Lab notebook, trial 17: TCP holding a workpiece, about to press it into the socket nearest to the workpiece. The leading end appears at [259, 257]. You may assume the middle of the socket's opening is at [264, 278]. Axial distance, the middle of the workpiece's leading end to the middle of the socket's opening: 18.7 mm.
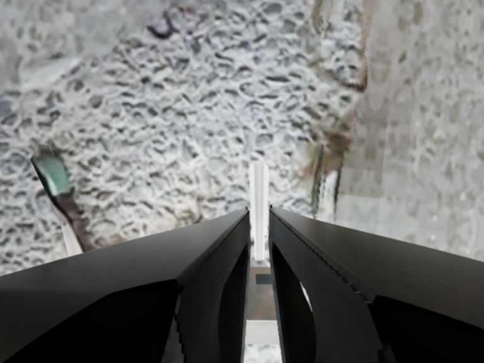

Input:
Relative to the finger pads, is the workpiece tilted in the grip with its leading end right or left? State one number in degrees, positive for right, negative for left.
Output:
0.0

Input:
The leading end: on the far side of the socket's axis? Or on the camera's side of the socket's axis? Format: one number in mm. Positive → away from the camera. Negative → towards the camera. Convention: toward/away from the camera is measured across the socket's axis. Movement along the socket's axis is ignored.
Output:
2.9

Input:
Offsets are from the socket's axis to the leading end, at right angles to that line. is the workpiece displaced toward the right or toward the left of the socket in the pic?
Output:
toward the left

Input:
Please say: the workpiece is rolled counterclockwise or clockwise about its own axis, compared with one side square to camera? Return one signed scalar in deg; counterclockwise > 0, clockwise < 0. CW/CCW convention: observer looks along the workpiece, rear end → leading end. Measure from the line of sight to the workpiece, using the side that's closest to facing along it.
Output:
2.4

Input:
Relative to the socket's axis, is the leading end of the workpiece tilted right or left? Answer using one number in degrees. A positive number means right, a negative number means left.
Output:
-0.4

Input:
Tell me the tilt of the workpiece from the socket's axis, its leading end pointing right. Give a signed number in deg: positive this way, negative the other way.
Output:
-0.4

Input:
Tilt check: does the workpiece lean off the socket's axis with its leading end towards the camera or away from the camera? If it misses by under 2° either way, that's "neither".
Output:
away

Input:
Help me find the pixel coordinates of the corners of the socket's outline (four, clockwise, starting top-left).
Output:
[255, 273], [272, 273], [273, 284], [255, 284]

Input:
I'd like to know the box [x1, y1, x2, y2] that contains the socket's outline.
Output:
[255, 273, 273, 284]

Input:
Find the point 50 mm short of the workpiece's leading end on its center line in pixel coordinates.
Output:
[259, 196]

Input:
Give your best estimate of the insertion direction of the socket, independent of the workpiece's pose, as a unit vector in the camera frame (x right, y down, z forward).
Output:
[0.07, 0.83, 0.56]

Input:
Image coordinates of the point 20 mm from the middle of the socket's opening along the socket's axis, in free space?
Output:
[264, 261]

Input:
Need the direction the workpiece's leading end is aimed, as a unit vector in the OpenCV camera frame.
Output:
[0.06, 0.80, 0.60]

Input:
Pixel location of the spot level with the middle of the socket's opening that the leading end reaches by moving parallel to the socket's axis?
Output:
[259, 274]

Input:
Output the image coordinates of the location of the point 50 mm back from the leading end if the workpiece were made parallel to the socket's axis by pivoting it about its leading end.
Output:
[258, 192]

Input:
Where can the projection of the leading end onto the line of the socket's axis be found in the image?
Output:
[264, 262]

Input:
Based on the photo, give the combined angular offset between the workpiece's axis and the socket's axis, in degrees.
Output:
2.9°
